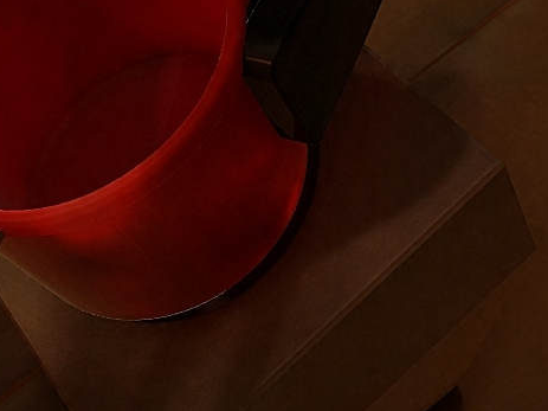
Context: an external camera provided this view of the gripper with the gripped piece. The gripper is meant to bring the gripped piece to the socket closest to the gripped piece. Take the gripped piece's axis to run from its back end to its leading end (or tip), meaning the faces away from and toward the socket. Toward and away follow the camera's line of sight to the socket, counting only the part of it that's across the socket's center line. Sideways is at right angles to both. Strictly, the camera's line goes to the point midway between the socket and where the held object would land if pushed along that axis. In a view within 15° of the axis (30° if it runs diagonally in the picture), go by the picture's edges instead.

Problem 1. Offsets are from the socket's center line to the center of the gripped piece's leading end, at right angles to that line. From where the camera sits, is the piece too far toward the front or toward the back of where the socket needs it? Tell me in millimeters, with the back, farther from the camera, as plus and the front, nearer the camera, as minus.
-2.8 mm
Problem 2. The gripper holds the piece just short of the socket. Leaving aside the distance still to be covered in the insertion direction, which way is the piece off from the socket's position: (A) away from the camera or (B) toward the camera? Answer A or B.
B
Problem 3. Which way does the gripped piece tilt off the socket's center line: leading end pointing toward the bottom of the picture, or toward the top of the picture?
Down
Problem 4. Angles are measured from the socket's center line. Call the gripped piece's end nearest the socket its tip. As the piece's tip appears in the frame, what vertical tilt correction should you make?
Tip tilted up
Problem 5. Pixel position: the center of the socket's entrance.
(173, 172)
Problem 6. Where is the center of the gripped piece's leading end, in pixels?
(160, 175)
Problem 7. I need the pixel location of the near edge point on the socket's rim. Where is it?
(275, 263)
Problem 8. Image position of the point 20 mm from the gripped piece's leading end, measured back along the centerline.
(107, 110)
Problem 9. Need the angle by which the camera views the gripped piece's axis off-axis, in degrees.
37
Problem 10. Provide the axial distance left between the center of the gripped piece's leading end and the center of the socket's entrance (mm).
6.2
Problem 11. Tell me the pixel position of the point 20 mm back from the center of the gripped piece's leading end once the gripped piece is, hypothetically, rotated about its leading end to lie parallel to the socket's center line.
(99, 121)
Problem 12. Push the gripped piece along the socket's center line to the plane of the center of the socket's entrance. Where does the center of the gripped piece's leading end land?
(177, 189)
